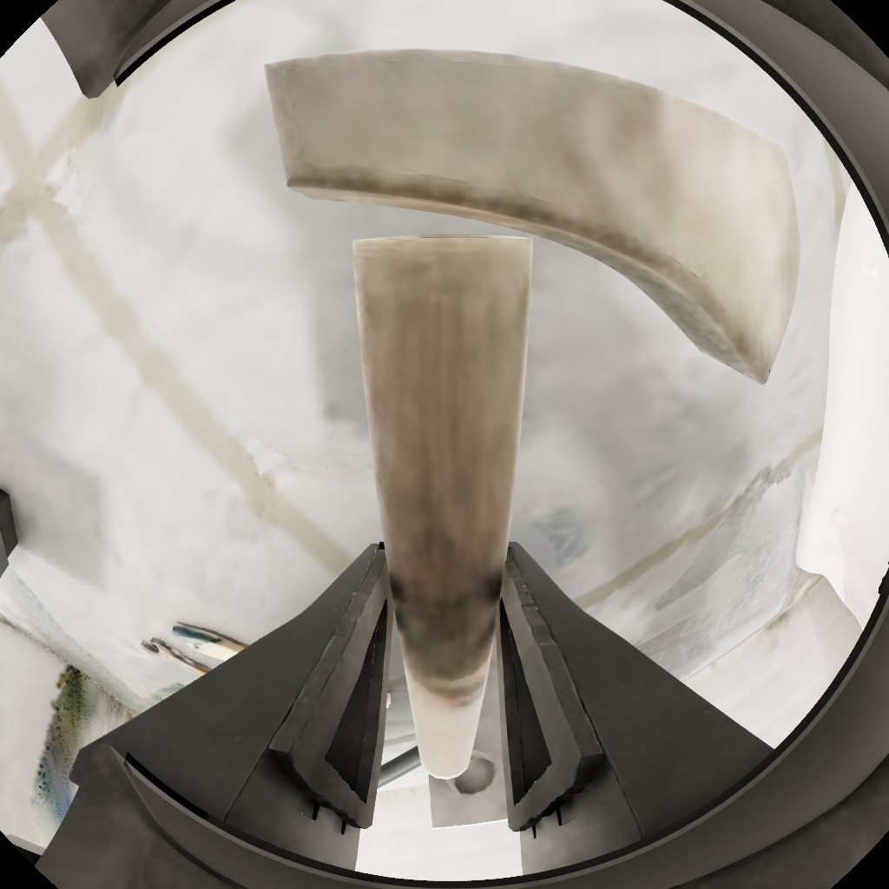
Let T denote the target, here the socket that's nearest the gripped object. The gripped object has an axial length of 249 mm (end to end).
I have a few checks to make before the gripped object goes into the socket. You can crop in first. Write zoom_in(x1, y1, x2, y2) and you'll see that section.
zoom_in(360, 630, 560, 830)
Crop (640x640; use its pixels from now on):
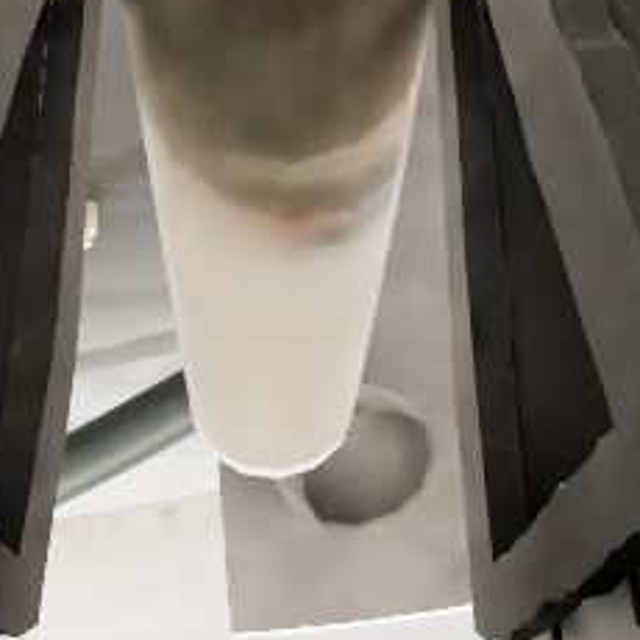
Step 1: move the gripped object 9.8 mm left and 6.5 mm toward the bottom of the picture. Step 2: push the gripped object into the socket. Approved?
No. That move goes the wrong way. Swing the gripped object's rear end 12 deg left and 2 deg toward the bottom of the picture, pivoting on its leading end. Shift the gripped object 9.8 mm right and 6.5 mm toward the bottom of the picture. Then slide it straight in.
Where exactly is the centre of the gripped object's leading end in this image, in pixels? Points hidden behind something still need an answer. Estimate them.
(272, 407)
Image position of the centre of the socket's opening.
(349, 453)
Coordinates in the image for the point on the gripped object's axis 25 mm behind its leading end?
(268, 365)
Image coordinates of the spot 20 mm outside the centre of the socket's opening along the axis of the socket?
(324, 432)
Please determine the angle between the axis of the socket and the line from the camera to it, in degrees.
15 deg
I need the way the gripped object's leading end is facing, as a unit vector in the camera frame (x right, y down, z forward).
[0.03, 0.86, 0.50]
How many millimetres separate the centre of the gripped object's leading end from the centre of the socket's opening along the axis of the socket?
13.5 mm
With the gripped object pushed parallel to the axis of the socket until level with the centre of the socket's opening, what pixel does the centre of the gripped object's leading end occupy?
(291, 423)
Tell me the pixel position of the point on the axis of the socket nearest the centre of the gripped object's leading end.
(333, 439)
